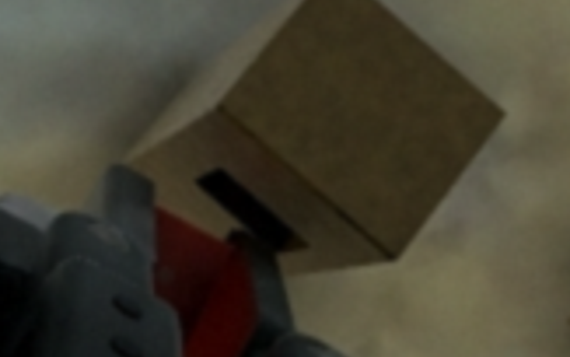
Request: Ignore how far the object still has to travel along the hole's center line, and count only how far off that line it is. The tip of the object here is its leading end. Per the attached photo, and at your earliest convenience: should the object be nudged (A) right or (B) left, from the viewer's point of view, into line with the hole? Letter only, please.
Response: A

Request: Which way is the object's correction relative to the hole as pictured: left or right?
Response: Right

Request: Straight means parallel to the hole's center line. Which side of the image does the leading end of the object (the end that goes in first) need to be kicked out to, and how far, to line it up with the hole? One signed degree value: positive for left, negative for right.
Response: -12°

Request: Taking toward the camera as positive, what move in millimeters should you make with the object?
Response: -6.1 mm

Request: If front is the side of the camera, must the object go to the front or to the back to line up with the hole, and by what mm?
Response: To the back, 6.1 mm.

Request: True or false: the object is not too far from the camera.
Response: True
